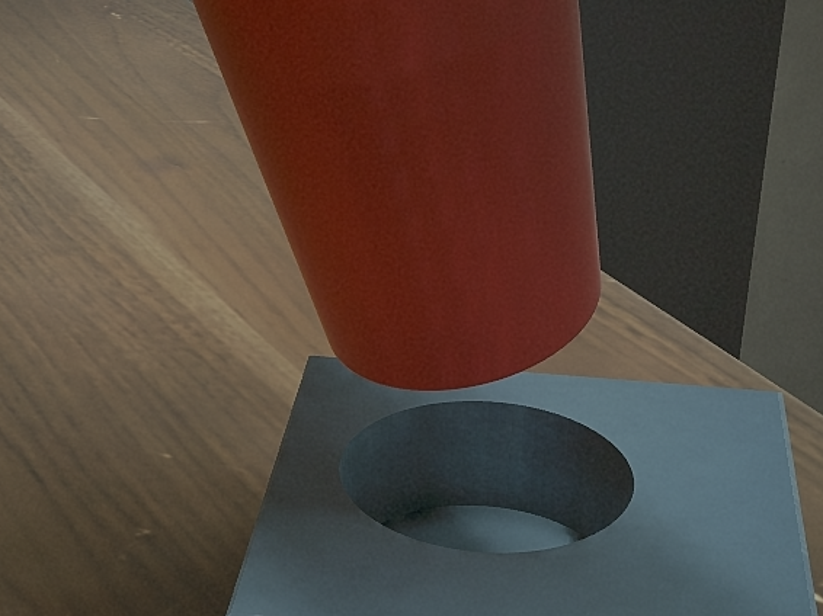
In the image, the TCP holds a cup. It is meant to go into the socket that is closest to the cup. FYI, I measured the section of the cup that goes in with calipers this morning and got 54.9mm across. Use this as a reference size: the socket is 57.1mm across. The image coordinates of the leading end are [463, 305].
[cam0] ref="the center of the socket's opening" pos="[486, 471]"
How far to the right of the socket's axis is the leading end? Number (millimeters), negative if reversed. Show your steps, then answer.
Leading end at [463, 305], socket at [486, 471]
Gap along the axis ≈ 37.9 mm
Pushed straight in, it lands at [453, 483]
Its miss has a component of 32.2 px to the left
Scale that way ≈ 5.19 px/mm
Offset = 32.2 / 5.19 = 6.2 mm
Final answer: -6.2
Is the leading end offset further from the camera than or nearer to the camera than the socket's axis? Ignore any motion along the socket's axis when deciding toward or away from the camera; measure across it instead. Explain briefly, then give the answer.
Leading end at [463, 305], socket at [486, 471]
Gap along the axis ≈ 37.9 mm
Pushed straight in, it lands at [453, 483]
Its miss has a component of 13.9 px nearer to the camera
Scale that way ≈ 2.66 px/mm
Offset = 13.9 / 2.66 = 5.2 mm
Final answer: Nearer
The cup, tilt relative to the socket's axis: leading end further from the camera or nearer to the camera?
Further
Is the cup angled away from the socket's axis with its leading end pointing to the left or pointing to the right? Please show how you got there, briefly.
Leading end at [463, 305]
50 mm back along its center line: [406, 66]
If it were straight, that would be at [477, 42]
The difference has a component of 68.1 px to the left
At about 5.91 px/mm, that's 68.1 / 5.91 = 11.5 mm
Its rear end leans asin(11.5 / 50) = 13° that way, so its leading end points to the right
Final answer: Right
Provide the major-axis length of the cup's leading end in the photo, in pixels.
279 px
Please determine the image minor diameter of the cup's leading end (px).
157 px
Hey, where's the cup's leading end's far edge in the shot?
[463, 230]
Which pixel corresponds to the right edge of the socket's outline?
[634, 480]
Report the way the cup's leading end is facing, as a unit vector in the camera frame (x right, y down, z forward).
[0.21, 0.79, 0.57]
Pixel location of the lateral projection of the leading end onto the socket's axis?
[497, 295]
